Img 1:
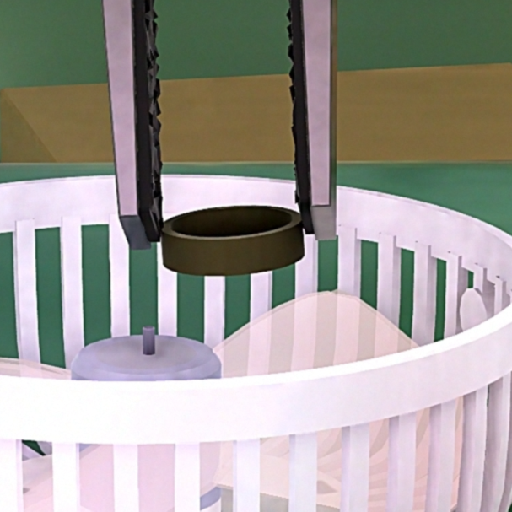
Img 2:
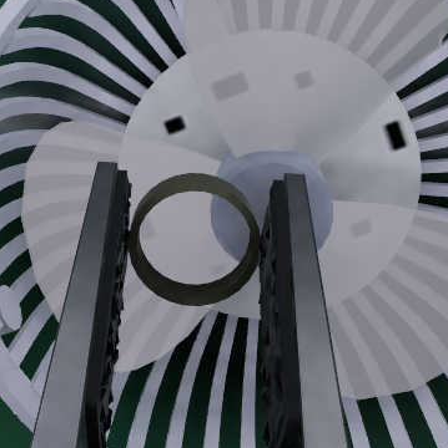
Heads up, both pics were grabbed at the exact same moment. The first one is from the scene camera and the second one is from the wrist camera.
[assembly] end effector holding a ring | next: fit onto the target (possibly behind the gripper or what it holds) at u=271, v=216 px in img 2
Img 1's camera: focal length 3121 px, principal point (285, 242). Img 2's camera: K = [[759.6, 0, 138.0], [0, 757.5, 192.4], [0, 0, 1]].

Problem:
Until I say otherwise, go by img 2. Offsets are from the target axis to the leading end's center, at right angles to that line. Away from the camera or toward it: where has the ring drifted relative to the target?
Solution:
Toward it

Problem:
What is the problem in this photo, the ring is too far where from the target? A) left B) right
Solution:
A

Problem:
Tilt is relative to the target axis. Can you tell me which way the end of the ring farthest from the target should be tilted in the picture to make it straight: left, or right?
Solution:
Left

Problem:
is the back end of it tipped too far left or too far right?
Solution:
right

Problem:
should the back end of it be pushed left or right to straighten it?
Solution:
left
